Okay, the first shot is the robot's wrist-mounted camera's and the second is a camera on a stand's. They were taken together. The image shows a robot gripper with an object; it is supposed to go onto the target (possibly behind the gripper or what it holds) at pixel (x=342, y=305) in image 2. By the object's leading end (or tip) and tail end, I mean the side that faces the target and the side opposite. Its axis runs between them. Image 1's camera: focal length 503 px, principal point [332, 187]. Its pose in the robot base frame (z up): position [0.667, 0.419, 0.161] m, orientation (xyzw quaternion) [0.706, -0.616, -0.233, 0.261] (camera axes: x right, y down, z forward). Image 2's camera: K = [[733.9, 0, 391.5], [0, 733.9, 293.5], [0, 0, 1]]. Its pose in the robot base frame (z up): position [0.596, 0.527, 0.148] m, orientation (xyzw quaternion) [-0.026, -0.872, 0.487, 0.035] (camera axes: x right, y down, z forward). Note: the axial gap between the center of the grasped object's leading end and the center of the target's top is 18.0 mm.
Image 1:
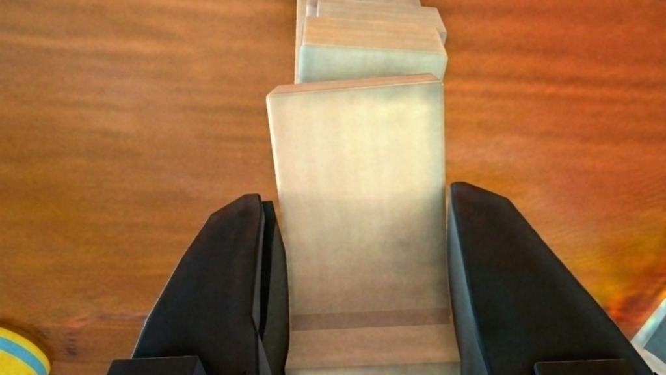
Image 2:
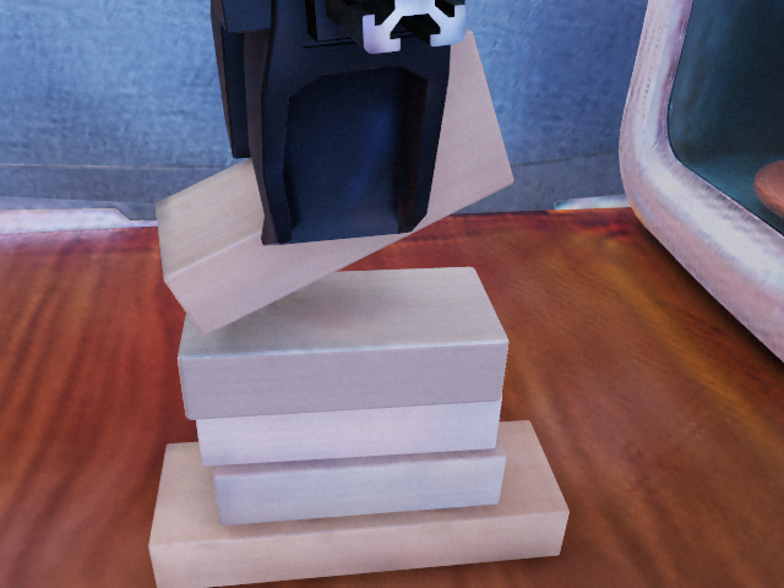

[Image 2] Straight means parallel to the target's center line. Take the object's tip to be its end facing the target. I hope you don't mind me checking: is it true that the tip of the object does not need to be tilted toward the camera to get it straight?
No
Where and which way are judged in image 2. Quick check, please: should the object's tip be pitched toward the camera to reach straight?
Yes
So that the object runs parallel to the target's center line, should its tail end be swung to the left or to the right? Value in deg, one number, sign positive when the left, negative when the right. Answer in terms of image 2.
-22
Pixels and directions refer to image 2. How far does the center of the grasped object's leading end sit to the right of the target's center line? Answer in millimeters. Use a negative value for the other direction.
0
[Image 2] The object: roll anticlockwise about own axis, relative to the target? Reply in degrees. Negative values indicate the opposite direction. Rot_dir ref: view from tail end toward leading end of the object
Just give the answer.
+10
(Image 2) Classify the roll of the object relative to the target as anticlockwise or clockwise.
Anticlockwise
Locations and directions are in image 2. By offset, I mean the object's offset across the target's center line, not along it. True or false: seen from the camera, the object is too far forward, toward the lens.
False
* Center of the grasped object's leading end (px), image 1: [364, 224]
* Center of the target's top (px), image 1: [357, 170]
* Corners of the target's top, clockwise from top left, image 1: [297, 42], [452, 54], [400, 260], [290, 254]
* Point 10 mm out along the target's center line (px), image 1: [359, 199]
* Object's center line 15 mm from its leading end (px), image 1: [365, 256]
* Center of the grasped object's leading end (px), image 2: [340, 222]
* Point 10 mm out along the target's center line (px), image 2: [342, 261]
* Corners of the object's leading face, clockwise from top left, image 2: [188, 256], [452, 127], [516, 183], [203, 339]
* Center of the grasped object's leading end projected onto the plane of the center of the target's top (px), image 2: [340, 303]
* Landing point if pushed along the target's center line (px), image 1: [361, 169]
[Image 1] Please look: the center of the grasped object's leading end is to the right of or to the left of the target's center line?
Right
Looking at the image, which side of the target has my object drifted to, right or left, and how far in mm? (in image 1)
Right, 1 mm
